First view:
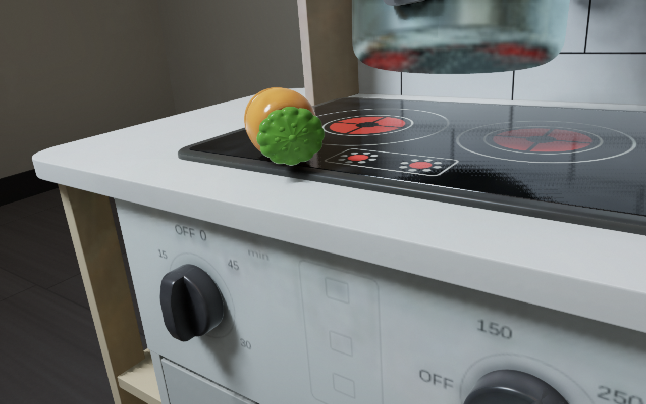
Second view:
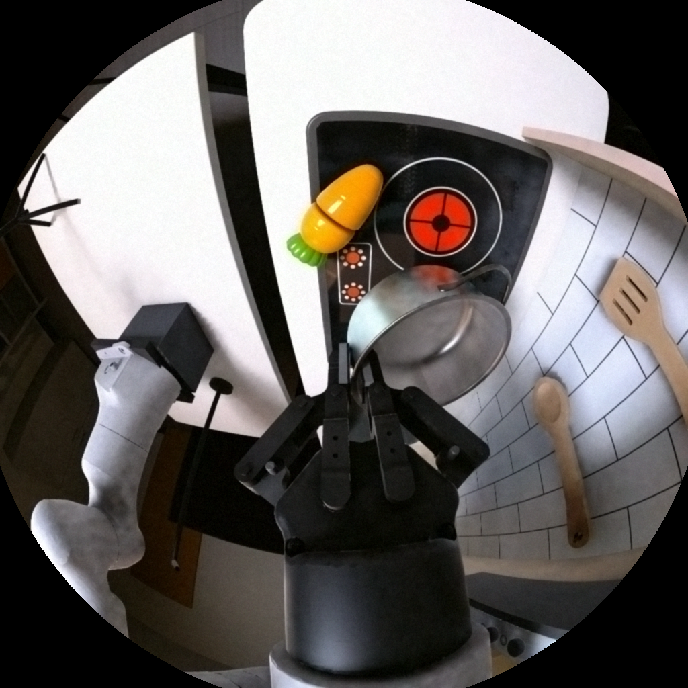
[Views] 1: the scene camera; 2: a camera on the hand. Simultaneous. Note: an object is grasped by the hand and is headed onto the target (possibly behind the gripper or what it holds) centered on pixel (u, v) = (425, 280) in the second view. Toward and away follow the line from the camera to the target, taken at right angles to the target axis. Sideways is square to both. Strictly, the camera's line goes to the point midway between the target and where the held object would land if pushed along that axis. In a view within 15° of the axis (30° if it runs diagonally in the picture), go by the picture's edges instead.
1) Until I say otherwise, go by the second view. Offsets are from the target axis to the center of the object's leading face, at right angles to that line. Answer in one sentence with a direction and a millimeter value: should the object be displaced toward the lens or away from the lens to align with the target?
It should be displaced 6.5 mm toward the lens.
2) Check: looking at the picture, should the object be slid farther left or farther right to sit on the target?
Farther right
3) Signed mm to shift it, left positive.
-19.2 mm
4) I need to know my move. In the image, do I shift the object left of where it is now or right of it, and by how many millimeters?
Right of it, 19.2 mm
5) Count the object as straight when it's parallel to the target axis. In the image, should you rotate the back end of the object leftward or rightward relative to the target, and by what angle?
Leftward, 14°
